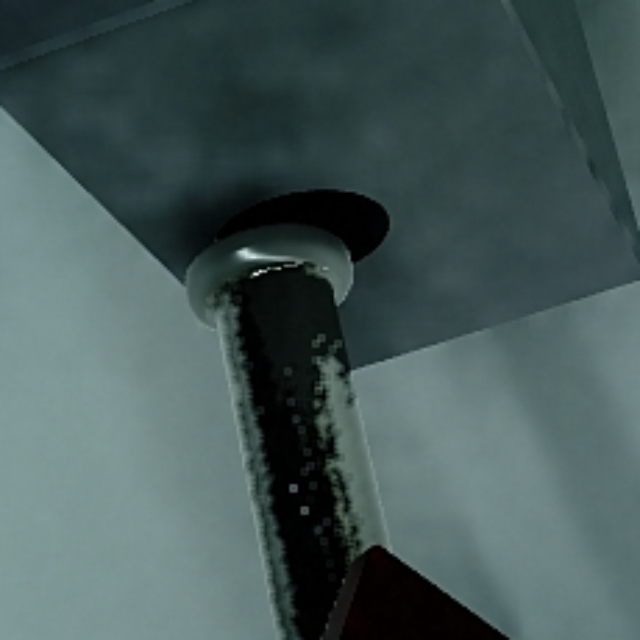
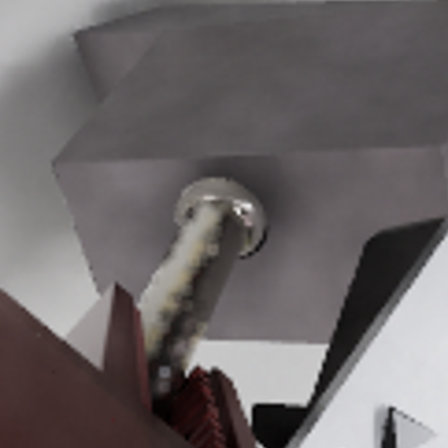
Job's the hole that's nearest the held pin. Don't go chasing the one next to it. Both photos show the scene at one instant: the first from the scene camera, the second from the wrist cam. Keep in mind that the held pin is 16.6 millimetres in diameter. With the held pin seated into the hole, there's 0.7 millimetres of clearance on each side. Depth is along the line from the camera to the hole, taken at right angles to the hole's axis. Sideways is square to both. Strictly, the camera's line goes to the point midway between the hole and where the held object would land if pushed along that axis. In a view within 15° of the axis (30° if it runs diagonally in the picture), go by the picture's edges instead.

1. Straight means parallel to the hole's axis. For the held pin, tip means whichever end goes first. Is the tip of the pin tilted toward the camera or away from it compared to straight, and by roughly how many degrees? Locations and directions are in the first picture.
Away from the camera, 3.2°
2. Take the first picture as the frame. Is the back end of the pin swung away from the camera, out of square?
No
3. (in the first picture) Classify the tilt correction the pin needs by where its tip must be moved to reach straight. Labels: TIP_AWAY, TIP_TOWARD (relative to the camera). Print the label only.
TIP_TOWARD
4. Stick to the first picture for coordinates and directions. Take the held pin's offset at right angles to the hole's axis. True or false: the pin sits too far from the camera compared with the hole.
False
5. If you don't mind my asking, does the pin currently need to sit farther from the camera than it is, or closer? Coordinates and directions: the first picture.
farther
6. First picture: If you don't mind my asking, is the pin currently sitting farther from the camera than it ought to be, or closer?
closer
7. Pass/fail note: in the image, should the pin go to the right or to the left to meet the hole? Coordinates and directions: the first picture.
To the right
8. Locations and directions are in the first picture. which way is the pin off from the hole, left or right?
left
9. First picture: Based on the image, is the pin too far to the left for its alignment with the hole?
Yes
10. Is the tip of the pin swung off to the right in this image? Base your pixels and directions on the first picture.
No.
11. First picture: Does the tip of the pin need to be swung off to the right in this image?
Yes.
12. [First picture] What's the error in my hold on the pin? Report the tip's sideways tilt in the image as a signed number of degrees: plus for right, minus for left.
-1.5°
